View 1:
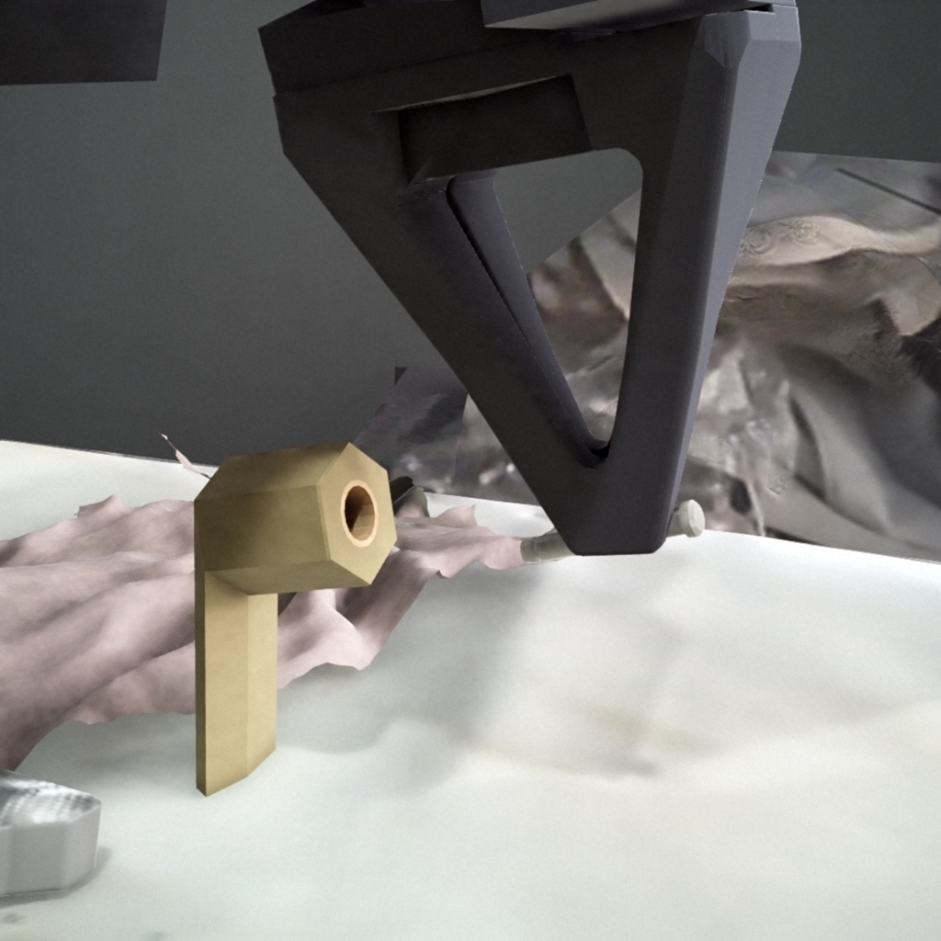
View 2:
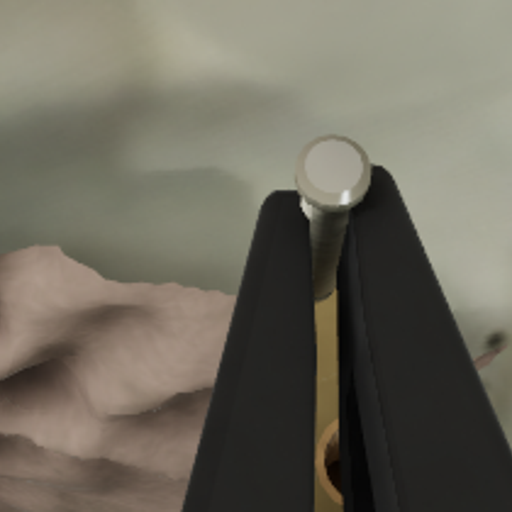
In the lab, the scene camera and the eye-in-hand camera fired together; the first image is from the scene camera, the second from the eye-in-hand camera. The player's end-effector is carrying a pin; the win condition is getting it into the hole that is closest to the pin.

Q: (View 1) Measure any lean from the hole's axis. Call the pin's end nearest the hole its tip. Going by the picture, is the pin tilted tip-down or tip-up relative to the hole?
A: tip-down

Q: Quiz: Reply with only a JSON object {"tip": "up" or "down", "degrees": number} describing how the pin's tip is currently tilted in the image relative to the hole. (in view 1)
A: {"tip": "down", "degrees": 5}

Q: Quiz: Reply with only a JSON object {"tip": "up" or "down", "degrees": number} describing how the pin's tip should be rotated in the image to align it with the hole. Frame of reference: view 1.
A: {"tip": "up", "degrees": 5}

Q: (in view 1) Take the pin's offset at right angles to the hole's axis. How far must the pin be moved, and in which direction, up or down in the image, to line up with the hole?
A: 8.7 mm up

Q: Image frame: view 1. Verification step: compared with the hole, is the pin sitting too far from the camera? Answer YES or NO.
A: YES
